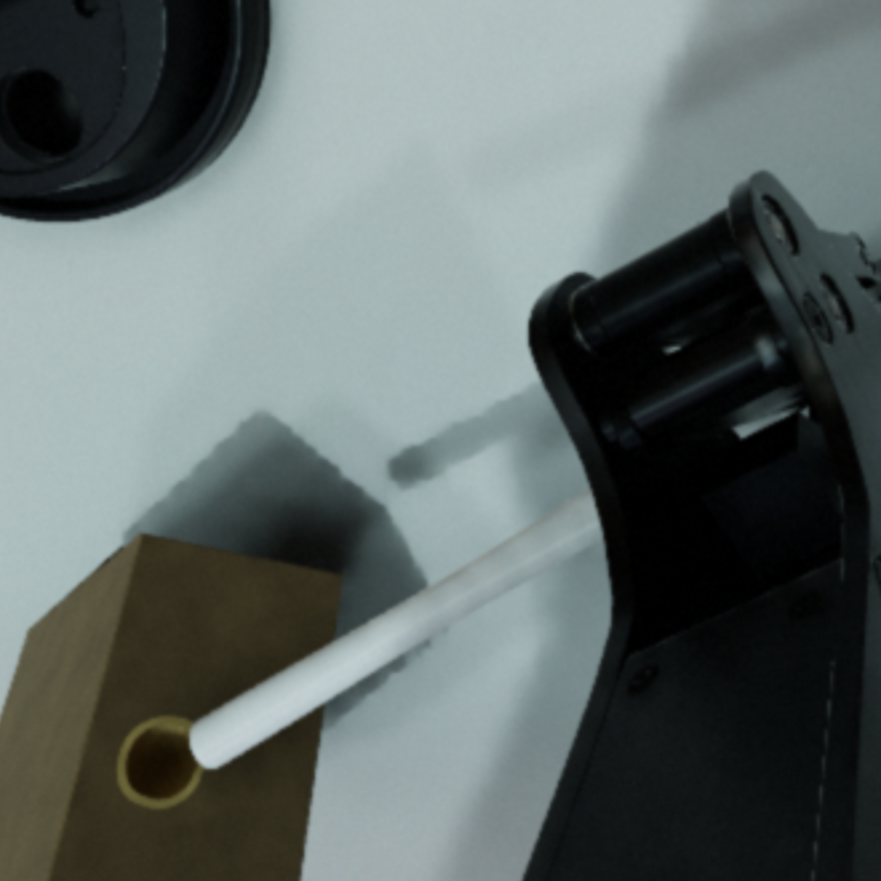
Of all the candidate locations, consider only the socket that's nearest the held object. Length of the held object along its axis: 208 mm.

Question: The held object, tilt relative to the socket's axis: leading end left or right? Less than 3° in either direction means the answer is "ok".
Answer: left

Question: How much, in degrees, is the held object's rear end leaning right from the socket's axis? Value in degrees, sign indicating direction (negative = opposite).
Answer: 17

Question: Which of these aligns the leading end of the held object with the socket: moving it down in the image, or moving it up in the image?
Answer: up

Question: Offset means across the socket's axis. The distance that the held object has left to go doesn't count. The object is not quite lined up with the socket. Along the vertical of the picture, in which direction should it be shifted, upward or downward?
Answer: Upward

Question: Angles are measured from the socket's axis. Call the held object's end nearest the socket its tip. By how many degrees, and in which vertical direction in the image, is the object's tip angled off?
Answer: 17° down

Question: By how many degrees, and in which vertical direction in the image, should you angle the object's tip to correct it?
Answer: 17° up
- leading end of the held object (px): (207, 744)
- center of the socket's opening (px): (163, 760)
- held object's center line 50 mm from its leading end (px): (478, 582)
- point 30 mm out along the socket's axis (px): (256, 699)
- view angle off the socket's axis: 26°
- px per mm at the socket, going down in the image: 7.1
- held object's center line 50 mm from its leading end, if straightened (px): (384, 629)
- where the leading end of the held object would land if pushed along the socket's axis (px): (163, 773)
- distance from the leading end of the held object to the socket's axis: 1.9 mm
